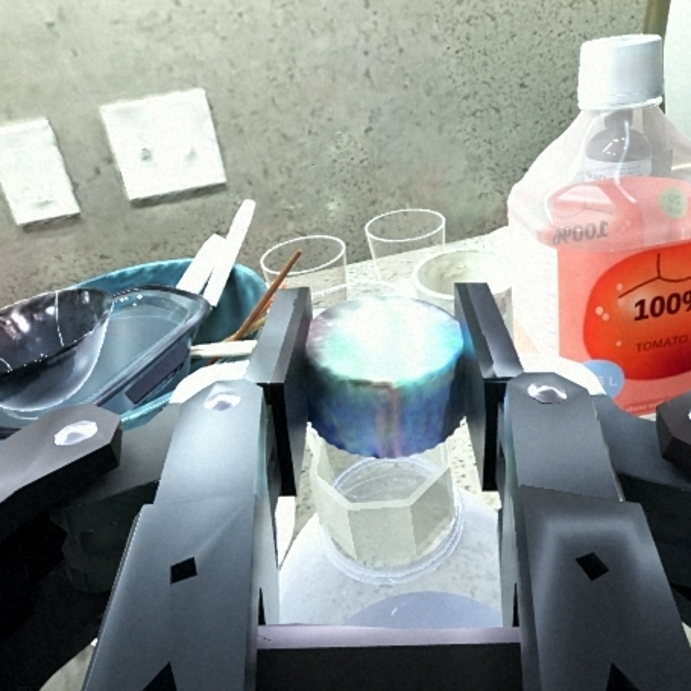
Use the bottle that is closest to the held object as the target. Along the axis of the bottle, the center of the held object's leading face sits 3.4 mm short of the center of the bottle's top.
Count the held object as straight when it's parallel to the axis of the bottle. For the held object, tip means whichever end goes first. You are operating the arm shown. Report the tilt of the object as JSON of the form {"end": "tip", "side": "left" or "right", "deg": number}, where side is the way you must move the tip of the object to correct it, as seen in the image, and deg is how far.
{"end": "tip", "side": "right", "deg": 6}

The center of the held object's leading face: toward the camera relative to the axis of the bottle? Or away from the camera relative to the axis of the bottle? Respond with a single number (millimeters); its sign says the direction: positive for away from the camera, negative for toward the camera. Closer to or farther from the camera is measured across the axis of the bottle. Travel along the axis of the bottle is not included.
10
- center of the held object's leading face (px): (384,399)
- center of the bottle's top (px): (379,449)
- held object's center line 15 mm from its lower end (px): (383,336)
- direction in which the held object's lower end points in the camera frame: [0.03, 0.95, 0.32]
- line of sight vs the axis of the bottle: 46°
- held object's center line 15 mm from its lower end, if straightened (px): (375,338)
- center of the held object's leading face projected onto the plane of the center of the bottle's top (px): (386,411)
